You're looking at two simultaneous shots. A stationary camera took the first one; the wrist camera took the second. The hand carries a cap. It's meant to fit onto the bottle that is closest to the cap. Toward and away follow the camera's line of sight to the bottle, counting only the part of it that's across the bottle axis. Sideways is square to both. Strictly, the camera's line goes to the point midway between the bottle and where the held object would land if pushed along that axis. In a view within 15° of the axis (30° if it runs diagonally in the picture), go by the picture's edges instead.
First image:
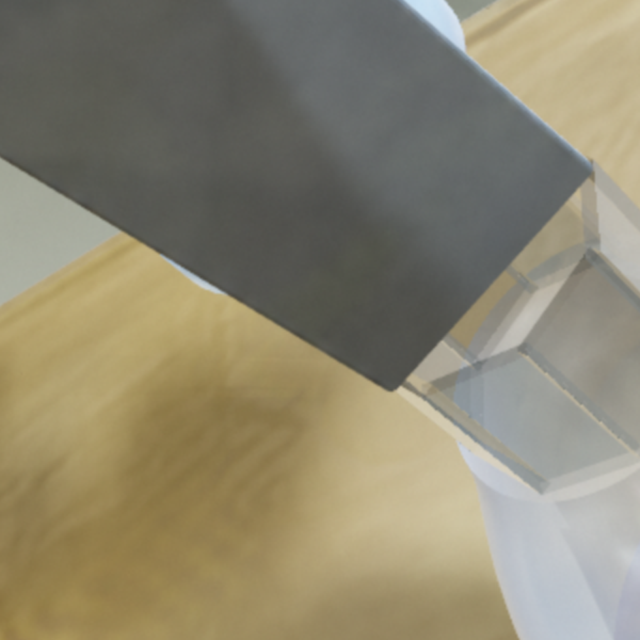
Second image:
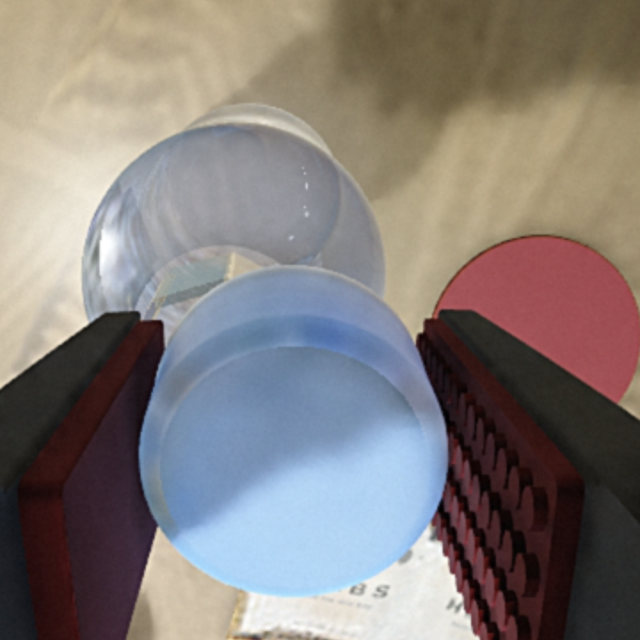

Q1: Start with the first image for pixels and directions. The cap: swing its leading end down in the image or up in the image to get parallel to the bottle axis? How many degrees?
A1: 0.9° up
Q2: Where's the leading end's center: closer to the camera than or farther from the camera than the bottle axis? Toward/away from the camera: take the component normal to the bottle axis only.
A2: Farther
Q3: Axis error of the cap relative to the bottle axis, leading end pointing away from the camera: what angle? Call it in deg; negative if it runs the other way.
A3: 0.4
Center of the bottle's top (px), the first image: [470, 261]
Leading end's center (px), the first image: [315, 142]
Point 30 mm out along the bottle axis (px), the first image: [245, 53]
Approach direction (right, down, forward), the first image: [0.65, 0.48, 0.59]
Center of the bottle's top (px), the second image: [217, 373]
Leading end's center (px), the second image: [290, 392]
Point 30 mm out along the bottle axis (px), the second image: [202, 465]
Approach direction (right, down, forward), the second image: [-0.04, -0.49, 0.87]
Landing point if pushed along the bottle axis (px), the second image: [288, 358]
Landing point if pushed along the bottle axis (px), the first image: [408, 227]
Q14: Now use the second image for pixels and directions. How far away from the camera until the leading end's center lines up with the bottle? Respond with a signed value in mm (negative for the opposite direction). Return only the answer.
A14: 2.7
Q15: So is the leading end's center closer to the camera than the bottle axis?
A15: Yes
